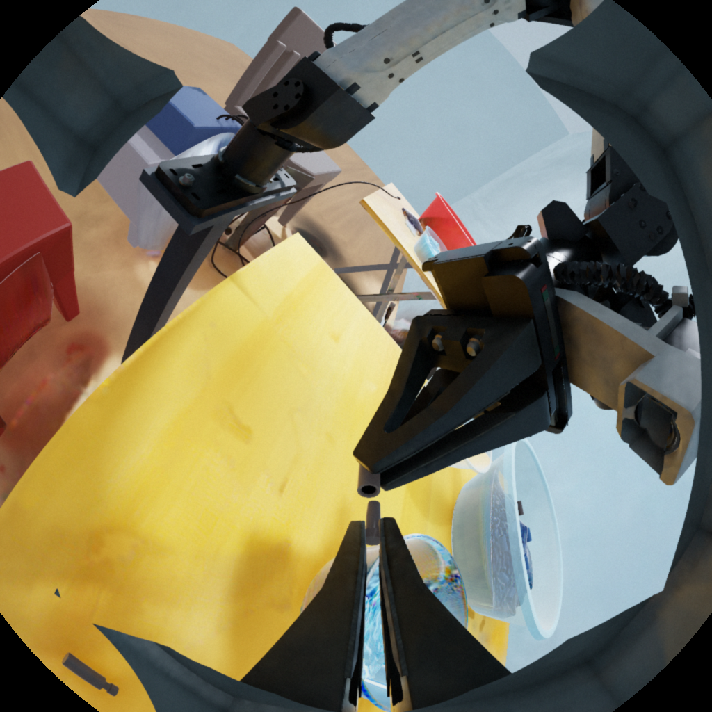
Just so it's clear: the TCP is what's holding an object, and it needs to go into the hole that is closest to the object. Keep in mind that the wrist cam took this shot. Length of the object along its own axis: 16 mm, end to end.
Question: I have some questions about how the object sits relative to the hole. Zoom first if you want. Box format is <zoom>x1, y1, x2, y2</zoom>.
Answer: <zoom>320, 470, 420, 570</zoom>
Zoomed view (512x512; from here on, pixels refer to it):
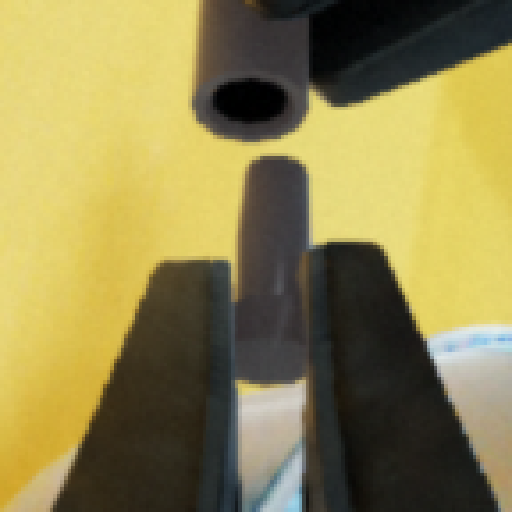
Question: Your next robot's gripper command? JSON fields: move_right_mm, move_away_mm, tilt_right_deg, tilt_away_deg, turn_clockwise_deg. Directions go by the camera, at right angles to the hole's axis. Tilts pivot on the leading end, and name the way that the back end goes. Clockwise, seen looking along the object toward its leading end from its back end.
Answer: {"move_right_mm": -2.1, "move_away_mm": -2.1, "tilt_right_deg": 0, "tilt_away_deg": -1, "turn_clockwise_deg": 0}
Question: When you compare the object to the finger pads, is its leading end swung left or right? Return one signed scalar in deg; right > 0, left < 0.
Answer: 3
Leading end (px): [276, 174]
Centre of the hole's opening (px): [250, 106]
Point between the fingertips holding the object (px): [267, 300]
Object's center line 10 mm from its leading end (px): [271, 288]
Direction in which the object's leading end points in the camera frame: [0.07, -0.42, 0.90]
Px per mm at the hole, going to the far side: 8.7
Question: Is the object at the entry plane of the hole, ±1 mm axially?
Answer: No
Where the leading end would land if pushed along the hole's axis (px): [278, 126]
